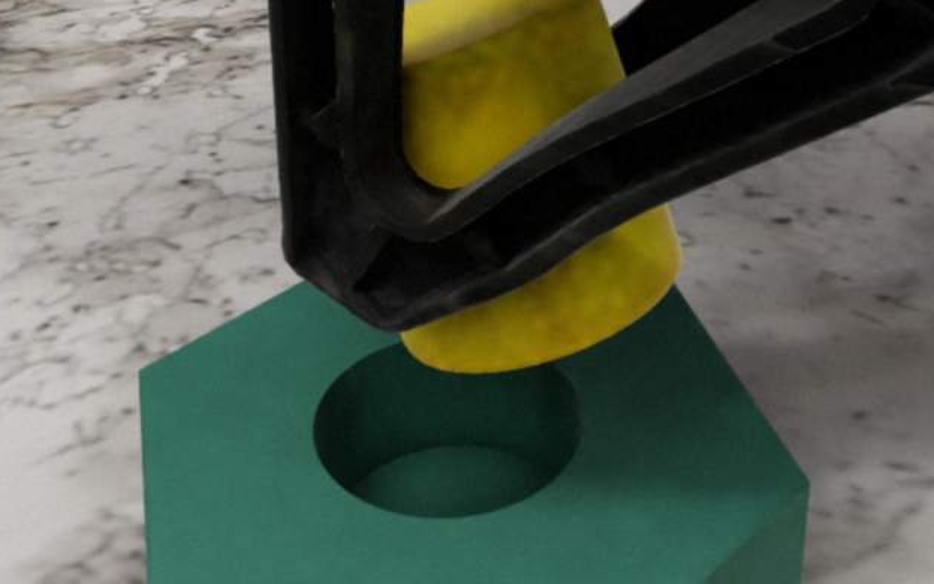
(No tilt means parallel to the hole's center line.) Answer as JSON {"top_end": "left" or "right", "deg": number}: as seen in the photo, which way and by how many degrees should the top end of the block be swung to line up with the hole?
{"top_end": "right", "deg": 16}

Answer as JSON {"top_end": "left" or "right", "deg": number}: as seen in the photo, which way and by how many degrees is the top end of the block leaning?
{"top_end": "left", "deg": 16}

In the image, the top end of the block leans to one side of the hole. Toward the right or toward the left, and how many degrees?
Toward the left, 16°

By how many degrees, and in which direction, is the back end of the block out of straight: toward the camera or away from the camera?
11°, away from the camera

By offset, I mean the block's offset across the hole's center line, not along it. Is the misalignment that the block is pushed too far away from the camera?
No

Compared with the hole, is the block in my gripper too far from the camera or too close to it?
It's too close to the camera.

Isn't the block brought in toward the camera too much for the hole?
Yes

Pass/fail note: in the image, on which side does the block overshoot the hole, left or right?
Right

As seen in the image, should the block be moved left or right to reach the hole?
Left
